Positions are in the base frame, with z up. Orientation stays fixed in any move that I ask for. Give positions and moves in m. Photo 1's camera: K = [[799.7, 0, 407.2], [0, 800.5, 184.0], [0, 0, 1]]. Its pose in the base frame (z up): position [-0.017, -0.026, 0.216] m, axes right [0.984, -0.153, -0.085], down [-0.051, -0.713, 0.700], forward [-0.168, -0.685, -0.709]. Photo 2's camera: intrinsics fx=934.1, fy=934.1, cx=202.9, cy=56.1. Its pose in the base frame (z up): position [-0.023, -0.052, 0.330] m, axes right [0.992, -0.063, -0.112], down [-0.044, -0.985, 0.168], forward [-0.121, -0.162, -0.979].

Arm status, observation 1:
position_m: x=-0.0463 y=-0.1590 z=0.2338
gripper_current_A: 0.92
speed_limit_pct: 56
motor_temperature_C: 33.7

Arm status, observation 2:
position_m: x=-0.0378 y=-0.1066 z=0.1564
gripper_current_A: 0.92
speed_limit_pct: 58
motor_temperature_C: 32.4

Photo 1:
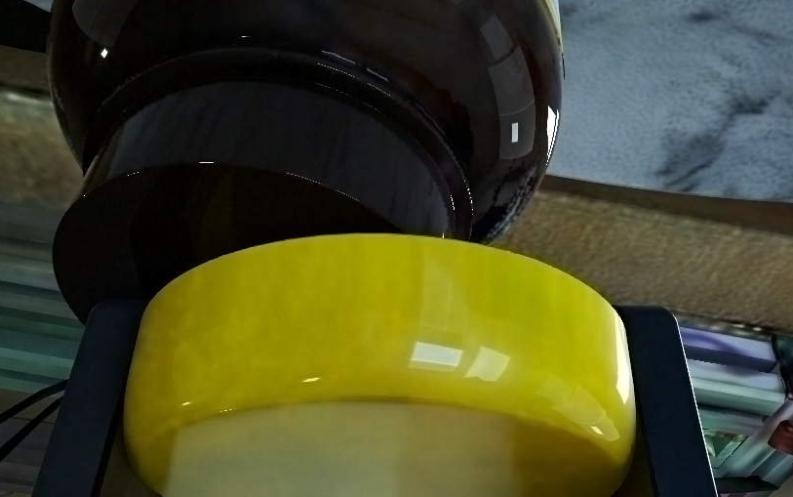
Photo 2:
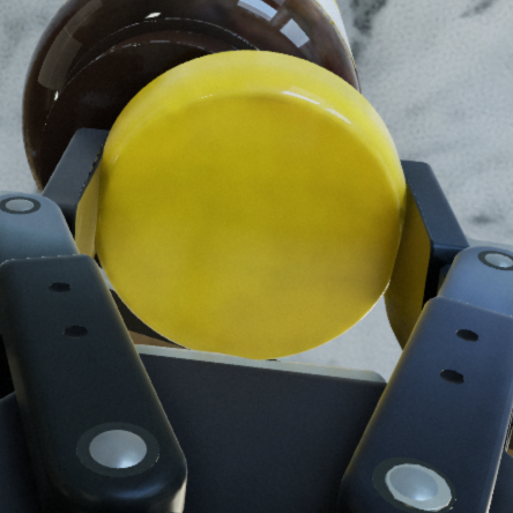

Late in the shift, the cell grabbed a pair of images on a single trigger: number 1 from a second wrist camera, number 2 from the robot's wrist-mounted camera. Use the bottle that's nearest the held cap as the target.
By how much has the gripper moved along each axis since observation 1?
x=0.0085 y=0.0524 z=-0.0774

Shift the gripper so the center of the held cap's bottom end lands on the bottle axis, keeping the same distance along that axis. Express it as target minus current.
x=-0.0167 y=0.0038 z=0.0000

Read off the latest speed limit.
58%
